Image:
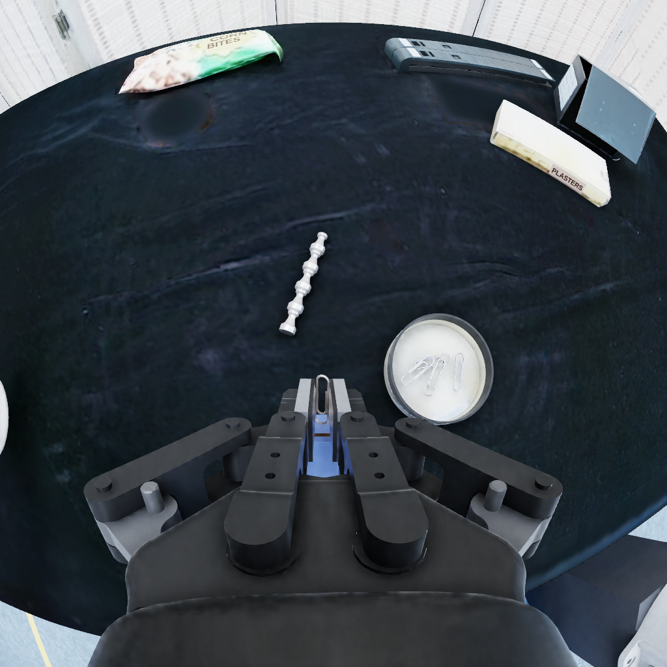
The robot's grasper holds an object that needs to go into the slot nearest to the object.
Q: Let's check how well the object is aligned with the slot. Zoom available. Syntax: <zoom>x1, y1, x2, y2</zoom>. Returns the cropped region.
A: <zoom>260, 360, 380, 480</zoom>
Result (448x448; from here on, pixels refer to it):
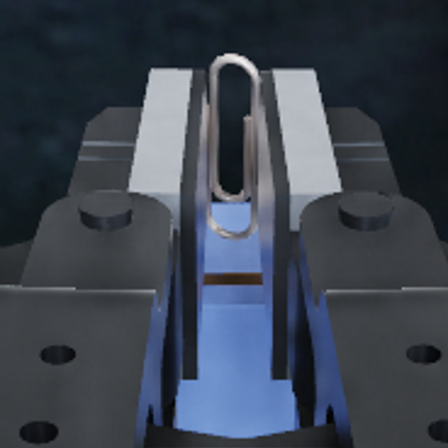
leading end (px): [230, 239]
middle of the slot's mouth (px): [233, 279]
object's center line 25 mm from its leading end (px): [230, 77]
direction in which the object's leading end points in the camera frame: [-0.02, 0.92, 0.38]
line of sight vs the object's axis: 52.2°
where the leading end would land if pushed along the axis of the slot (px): [230, 291]
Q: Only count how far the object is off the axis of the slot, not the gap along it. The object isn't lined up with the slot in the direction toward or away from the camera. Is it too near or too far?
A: Too near
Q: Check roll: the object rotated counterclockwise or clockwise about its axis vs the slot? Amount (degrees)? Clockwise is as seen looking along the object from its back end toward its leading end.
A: clockwise, 21.4°
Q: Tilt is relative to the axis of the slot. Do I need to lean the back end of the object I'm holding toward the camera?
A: No.
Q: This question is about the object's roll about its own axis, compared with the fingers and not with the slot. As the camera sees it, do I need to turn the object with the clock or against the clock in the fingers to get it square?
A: against
